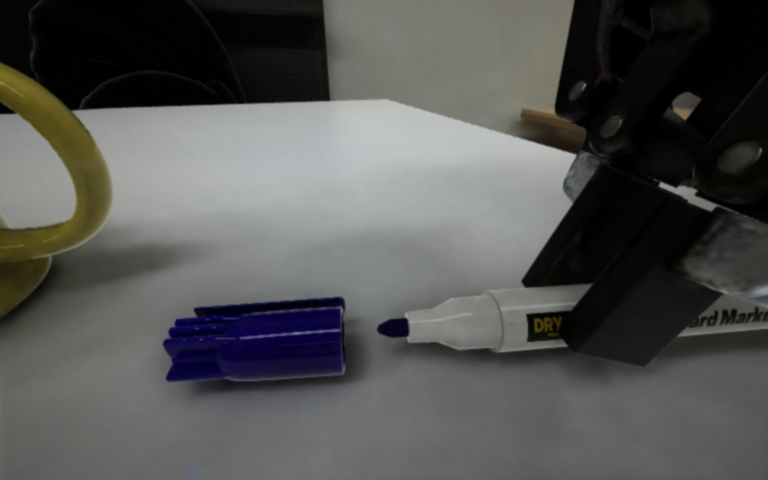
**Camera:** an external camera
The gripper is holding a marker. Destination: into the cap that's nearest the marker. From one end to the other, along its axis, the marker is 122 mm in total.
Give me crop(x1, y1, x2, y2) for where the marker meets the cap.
crop(300, 200, 510, 410)
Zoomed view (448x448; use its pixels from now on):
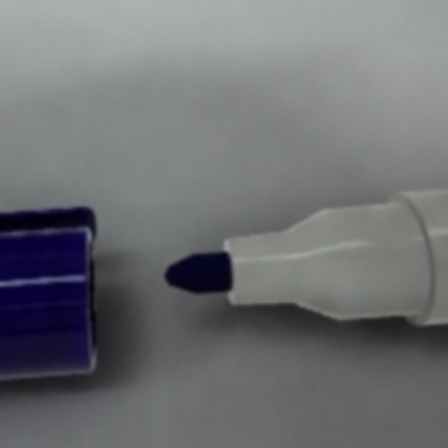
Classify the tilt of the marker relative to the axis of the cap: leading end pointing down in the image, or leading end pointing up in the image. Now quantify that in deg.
down, 0.4 deg
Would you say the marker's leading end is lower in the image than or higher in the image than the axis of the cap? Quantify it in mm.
higher, 1.8 mm
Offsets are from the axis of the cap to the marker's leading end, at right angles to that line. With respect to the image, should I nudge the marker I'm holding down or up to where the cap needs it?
down
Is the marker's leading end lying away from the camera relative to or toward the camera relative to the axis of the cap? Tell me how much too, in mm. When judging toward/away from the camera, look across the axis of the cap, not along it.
Hard to tell from this view: probably between 9.0 mm toward and 12.0 mm away. I'd look again from closer, or from another side.
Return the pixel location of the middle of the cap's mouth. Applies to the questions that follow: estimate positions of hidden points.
[92, 297]
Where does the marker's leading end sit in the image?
[164, 276]
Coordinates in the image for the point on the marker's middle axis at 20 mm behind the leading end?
[335, 263]
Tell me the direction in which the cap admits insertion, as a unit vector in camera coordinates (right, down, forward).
[-0.99, 0.04, -0.09]
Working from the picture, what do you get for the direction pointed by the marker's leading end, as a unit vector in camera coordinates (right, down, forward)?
[-1.00, 0.05, -0.08]
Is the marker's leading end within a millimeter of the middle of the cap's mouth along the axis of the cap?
no
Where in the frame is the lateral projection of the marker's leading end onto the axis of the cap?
[164, 292]
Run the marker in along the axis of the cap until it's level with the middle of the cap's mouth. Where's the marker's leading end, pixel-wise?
[90, 281]
